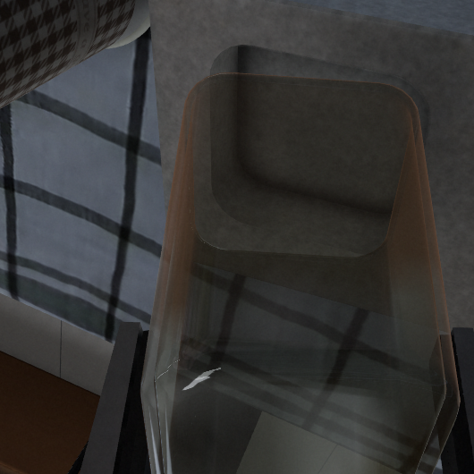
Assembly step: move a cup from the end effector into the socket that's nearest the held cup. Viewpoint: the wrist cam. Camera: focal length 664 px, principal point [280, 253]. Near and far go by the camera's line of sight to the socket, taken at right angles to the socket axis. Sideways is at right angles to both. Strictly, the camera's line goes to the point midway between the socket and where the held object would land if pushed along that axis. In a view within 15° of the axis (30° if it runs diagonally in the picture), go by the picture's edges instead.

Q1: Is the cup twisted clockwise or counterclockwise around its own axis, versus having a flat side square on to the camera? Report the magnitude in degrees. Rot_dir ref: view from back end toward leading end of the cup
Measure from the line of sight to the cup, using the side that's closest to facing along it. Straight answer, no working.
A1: 4° clockwise

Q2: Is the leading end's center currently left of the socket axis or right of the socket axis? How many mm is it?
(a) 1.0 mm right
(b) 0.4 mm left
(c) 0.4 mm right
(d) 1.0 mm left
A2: d

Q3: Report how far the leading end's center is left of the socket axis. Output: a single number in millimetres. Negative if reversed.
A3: +1.0

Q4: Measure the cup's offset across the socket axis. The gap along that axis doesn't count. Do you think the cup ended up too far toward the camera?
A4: Yes

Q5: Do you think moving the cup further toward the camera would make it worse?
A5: Yes

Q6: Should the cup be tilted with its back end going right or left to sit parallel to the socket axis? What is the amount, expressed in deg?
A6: 16° left

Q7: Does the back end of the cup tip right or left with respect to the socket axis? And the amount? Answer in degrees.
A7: 16° right
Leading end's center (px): [296, 176]
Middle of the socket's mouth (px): [309, 158]
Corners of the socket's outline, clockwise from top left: [208, 36], [438, 83], [395, 263], [211, 215]
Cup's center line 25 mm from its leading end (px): [295, 232]
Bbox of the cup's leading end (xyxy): [182, 67, 428, 262]
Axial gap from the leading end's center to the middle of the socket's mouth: 11.6 mm
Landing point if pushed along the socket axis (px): [307, 155]
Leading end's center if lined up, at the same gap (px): [298, 179]
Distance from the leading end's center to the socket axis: 1.3 mm
